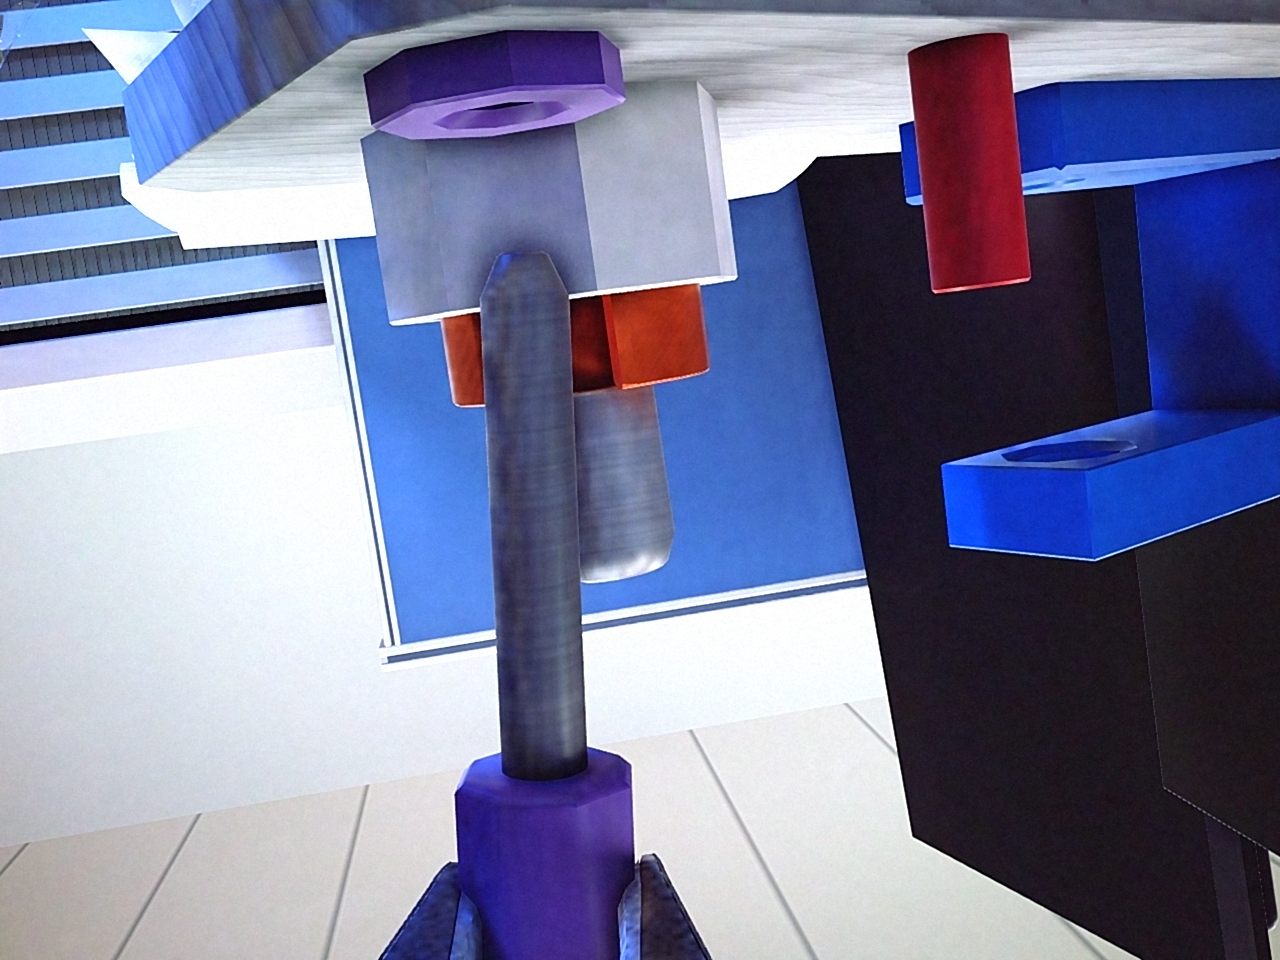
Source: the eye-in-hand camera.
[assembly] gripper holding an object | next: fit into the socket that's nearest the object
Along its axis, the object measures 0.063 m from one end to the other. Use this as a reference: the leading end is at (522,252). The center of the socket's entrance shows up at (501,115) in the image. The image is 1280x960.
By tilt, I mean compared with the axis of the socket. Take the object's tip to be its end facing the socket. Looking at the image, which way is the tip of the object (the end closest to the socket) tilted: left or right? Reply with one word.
right
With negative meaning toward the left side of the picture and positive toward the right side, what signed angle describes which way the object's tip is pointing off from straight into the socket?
+6°
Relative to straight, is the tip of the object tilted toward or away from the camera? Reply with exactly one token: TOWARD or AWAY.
AWAY
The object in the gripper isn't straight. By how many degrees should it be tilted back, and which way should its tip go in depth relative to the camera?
2°, tip toward the camera
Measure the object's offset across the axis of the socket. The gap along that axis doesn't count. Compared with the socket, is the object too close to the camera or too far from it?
Too far
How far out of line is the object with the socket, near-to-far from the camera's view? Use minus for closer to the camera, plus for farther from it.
+1.7 mm
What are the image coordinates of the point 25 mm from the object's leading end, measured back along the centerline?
(536,568)
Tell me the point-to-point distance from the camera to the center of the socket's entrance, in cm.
10.0 cm
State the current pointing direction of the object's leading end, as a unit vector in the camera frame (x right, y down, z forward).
[-0.04, -1.00, -0.09]
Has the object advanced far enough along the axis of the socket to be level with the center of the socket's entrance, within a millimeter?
no
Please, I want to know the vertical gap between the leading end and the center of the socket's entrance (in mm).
10.2
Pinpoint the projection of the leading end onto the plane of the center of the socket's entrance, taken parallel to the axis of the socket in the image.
(503,119)
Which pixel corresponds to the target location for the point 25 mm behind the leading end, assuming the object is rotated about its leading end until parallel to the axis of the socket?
(568,563)
